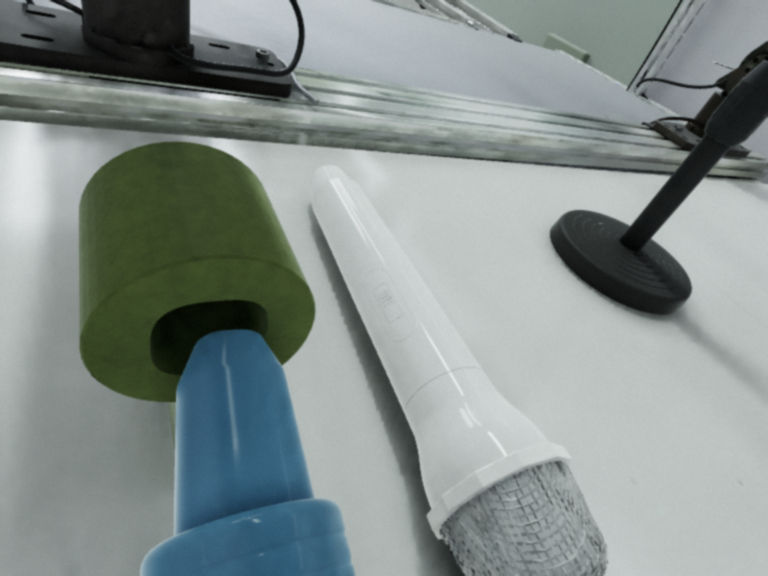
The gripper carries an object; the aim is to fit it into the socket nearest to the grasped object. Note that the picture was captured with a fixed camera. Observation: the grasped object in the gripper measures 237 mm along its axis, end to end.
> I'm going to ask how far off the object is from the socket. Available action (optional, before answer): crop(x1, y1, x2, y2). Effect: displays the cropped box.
crop(0, 186, 390, 576)
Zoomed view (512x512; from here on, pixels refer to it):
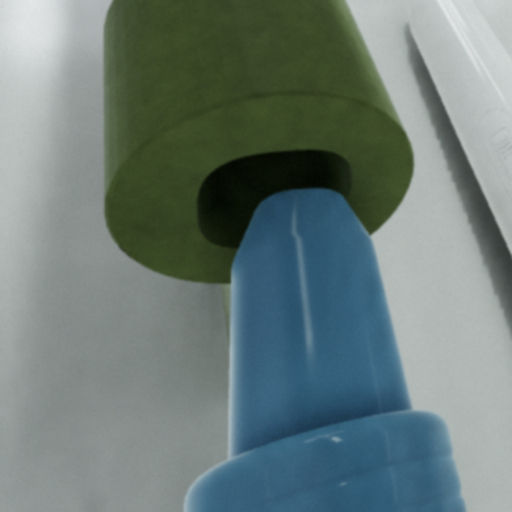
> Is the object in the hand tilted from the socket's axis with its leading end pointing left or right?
Right
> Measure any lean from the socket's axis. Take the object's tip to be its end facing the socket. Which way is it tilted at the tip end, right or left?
right
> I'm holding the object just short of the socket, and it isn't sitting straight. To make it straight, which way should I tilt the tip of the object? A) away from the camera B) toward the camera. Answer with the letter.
A
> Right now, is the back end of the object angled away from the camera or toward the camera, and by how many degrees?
Away from the camera, 8.4 degrees
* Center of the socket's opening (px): (278, 201)
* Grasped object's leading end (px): (299, 213)
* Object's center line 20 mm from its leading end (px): (312, 334)
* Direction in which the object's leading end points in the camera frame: [-0.28, -0.81, 0.52]
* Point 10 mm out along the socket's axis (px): (290, 250)
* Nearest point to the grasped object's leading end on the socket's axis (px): (282, 216)
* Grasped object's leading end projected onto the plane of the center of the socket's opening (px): (295, 198)
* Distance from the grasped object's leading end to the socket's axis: 2.6 mm
